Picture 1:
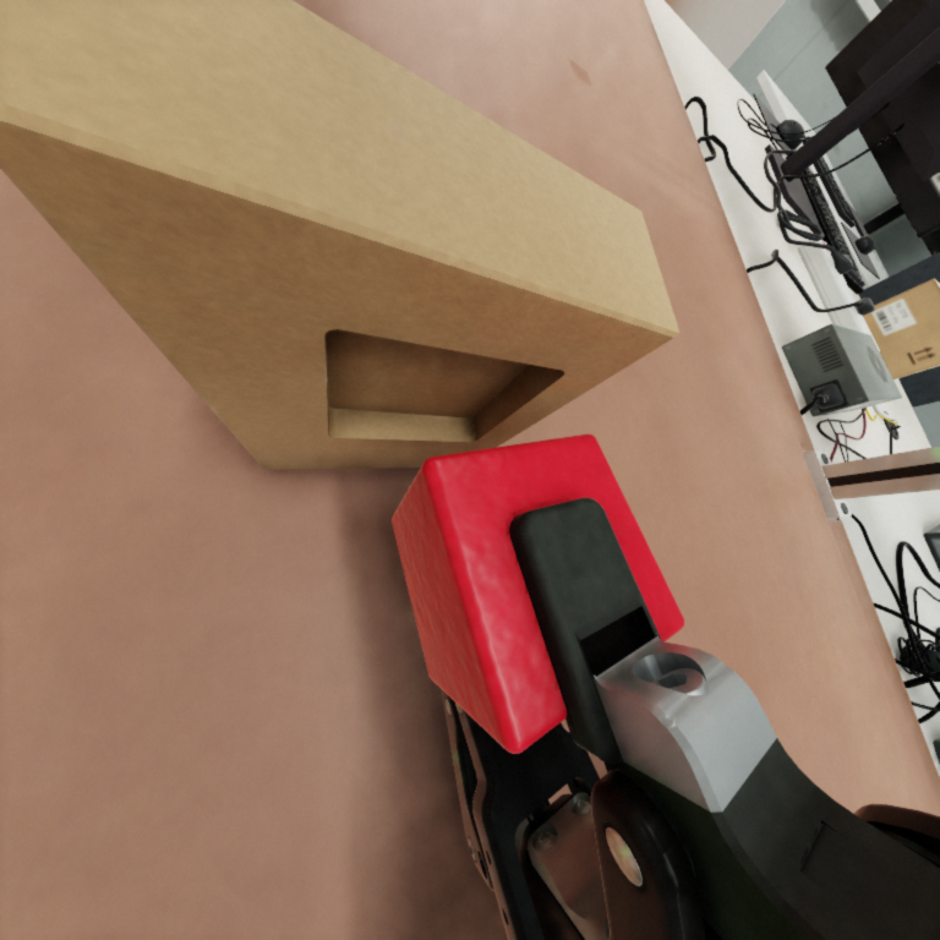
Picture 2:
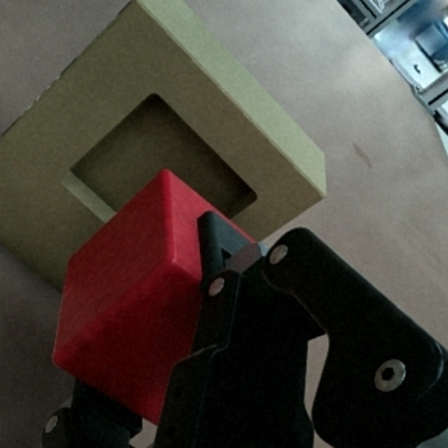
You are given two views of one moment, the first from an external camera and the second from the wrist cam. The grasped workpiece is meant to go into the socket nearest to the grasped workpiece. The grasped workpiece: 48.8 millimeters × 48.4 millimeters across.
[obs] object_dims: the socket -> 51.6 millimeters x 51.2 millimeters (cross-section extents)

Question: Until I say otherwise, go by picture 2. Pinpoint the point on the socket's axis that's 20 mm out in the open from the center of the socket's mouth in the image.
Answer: (144, 218)
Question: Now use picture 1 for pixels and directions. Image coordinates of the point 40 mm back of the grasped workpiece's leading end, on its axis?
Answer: (530, 618)
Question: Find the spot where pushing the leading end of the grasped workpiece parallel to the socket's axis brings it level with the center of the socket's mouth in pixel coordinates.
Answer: (473, 419)
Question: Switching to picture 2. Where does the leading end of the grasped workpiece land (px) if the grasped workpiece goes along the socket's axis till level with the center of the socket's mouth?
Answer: (177, 224)
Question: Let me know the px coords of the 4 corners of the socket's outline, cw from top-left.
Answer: (57, 179), (154, 90), (260, 197), (158, 271)
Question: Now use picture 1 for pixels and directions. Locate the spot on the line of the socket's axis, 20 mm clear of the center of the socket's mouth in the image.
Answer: (438, 480)
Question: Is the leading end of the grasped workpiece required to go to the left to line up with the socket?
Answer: yes
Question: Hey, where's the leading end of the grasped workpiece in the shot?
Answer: (481, 478)
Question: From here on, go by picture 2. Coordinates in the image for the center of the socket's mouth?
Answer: (156, 188)
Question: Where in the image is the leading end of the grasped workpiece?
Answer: (168, 254)
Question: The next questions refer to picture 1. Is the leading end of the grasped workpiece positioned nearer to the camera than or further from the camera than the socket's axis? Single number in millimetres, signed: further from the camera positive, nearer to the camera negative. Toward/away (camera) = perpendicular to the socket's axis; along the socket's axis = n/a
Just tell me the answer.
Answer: +10.9
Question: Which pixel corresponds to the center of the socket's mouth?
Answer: (431, 409)
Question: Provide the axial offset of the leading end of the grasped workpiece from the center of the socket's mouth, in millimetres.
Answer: 18.7 mm
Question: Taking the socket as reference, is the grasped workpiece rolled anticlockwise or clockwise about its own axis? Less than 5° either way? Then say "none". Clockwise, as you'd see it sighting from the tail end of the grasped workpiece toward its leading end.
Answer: none
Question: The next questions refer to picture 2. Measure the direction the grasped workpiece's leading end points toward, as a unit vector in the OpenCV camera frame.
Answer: [-0.05, -0.53, 0.85]
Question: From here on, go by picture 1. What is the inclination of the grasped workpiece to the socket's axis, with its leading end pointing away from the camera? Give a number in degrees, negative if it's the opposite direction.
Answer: +4.6
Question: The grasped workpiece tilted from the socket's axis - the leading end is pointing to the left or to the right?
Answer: left
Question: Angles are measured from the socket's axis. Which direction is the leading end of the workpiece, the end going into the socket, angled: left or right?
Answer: left
